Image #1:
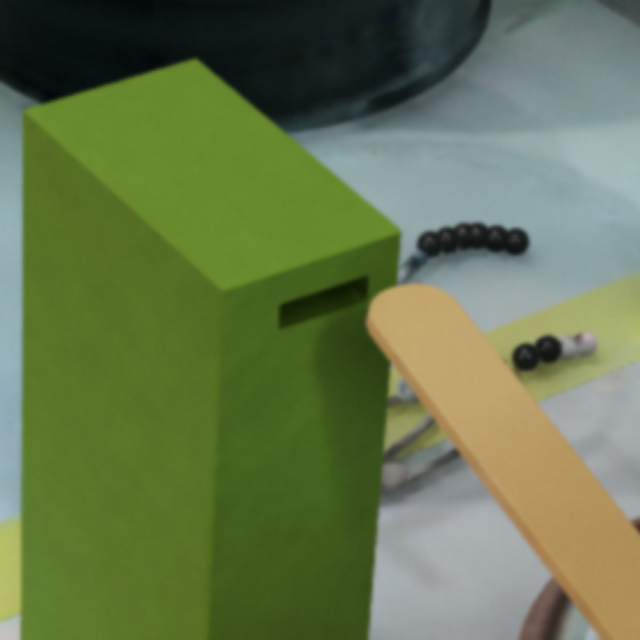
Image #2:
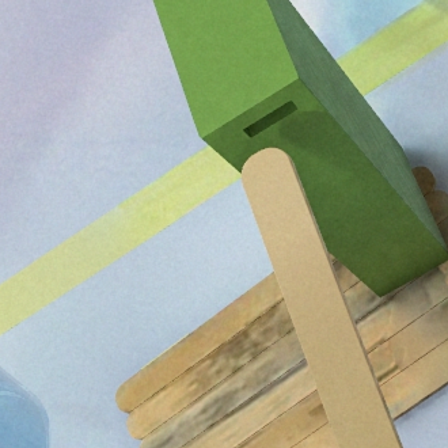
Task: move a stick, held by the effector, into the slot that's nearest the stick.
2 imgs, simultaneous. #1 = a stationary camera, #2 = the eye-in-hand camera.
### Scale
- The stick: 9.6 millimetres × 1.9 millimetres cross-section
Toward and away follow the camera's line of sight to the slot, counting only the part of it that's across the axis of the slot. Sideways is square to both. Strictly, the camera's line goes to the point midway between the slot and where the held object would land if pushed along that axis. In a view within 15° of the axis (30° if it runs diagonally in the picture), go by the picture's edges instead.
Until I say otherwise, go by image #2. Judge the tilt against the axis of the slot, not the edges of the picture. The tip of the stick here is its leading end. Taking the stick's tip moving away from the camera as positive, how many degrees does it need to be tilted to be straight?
11°

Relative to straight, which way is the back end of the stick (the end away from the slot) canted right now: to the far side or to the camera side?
Far side

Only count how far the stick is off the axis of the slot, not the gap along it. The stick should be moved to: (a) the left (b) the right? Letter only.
b

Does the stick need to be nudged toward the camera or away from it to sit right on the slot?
Away from it

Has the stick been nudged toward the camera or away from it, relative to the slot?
Toward it

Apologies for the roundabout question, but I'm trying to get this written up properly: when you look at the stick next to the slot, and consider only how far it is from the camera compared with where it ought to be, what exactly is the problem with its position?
It's too close to the camera
